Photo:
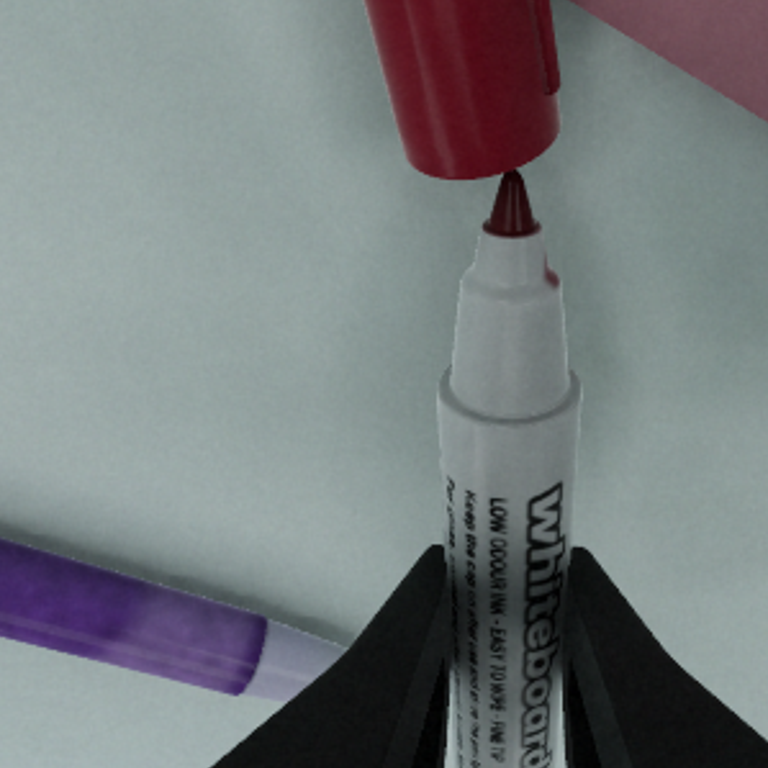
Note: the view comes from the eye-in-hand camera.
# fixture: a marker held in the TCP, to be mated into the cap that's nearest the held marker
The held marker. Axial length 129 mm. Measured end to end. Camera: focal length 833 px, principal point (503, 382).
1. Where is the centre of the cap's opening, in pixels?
(482, 136)
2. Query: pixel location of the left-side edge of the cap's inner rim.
(413, 151)
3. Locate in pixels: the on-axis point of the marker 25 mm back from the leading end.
(509, 383)
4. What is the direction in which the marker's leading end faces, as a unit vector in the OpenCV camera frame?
[0.01, -0.84, -0.55]
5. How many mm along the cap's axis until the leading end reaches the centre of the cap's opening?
1.9 mm
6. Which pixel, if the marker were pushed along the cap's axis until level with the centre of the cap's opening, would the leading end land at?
(509, 148)
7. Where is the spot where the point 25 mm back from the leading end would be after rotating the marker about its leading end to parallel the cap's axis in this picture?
(547, 352)
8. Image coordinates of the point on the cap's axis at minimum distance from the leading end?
(486, 153)
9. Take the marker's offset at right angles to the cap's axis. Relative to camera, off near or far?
Near
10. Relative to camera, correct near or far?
Far
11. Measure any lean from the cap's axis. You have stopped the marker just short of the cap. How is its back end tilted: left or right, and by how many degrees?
Left, 11°
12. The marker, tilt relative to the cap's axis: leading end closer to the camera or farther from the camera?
farther
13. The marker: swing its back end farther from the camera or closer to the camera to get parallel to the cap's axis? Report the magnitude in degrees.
11° farther
